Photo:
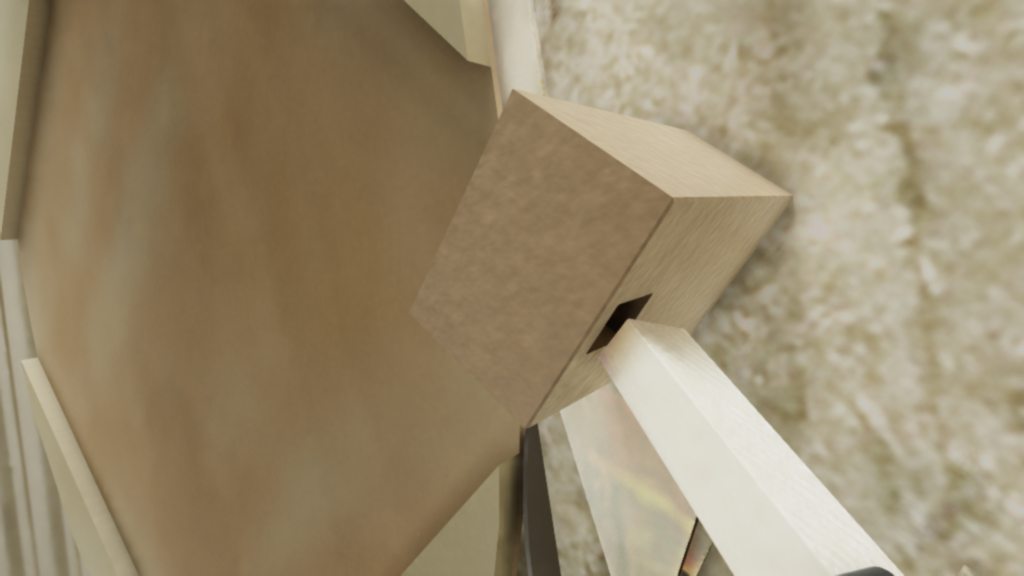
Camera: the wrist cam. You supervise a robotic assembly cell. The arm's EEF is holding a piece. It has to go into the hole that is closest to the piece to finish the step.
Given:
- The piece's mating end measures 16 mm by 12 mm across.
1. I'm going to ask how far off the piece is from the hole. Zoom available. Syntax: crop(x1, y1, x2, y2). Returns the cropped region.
crop(490, 156, 910, 576)
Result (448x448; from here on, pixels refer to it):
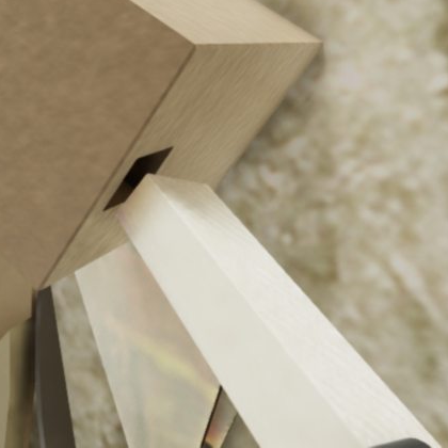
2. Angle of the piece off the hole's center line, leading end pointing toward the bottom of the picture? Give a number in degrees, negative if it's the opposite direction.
-12
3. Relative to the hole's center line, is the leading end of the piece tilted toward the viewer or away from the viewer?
Away
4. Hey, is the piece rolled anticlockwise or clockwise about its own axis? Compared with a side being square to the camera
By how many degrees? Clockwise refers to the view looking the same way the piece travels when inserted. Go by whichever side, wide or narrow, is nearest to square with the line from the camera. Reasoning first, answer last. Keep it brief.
Across its leading end, its midline runs from (145,219) to (176,175)
Square to the camera, that would run from (136,214) to (185,180)
So it's rolled about 30° anticlockwise
=> 30° anticlockwise
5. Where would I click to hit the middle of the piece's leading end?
(160,197)
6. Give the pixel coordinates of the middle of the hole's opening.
(139,177)
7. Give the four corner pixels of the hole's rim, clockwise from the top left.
(136,158), (174,145), (141,194), (101,211)
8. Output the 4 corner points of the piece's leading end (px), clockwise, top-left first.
(144,169), (206,181), (174,223), (113,214)
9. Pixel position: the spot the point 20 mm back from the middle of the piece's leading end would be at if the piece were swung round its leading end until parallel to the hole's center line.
(248,270)
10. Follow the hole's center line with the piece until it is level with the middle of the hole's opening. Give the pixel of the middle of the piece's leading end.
(138,179)
